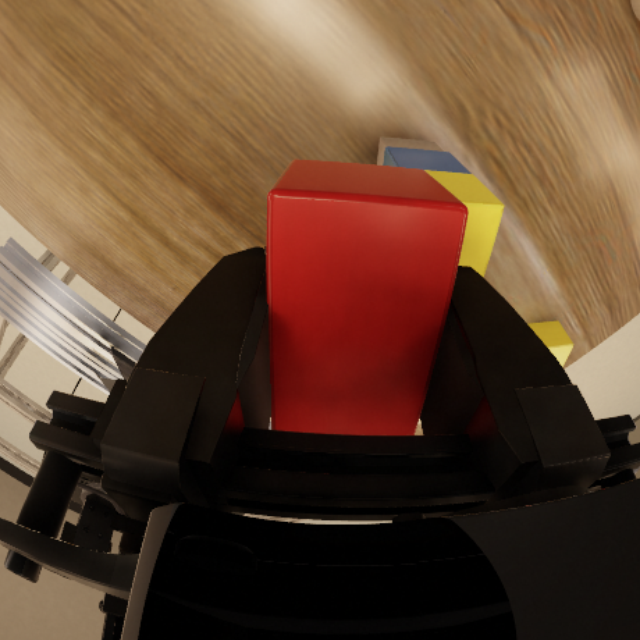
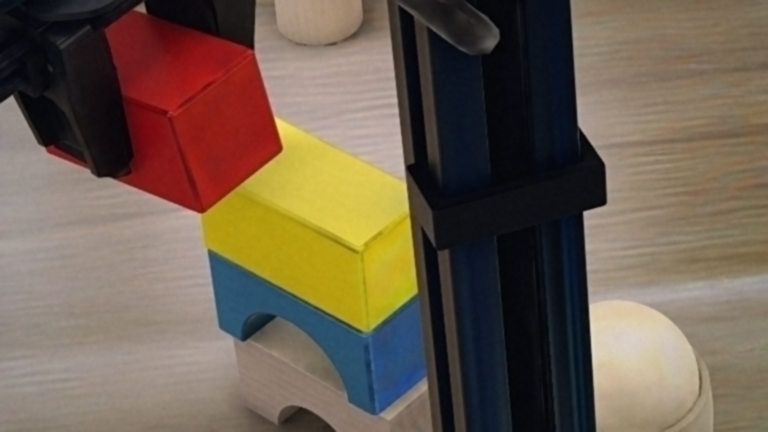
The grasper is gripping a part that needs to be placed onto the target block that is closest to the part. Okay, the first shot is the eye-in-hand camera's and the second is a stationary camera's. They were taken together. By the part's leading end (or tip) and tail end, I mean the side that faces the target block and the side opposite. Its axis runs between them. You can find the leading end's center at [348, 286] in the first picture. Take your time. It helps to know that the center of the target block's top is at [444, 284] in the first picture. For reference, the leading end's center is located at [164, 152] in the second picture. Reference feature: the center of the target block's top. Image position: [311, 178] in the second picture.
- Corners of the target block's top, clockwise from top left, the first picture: [416, 198], [506, 205], [462, 347], [388, 348]
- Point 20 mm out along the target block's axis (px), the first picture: [461, 323]
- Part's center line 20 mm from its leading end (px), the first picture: [351, 332]
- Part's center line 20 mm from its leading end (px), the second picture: [143, 88]
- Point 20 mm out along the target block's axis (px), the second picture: [305, 118]
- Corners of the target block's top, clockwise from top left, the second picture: [191, 164], [268, 109], [435, 193], [358, 252]
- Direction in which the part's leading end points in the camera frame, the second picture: [0.22, 0.79, 0.57]
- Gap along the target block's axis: 23.9 mm
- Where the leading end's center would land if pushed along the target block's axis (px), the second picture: [175, 224]
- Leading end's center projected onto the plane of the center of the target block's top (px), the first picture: [343, 239]
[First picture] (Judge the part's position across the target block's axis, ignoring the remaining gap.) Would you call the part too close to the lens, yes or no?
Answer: Yes
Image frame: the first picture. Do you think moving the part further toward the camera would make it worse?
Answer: Yes
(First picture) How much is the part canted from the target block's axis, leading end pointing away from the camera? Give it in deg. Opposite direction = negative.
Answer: +9.3
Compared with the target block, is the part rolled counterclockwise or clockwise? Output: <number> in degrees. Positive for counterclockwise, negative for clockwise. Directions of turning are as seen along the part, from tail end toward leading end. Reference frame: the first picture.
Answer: -0.9
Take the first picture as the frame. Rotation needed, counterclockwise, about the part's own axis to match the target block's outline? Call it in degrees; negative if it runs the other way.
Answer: +0.9
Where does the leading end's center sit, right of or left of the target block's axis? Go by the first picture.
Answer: Left
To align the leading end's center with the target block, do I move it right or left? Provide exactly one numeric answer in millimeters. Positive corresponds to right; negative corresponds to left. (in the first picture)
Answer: +26.3
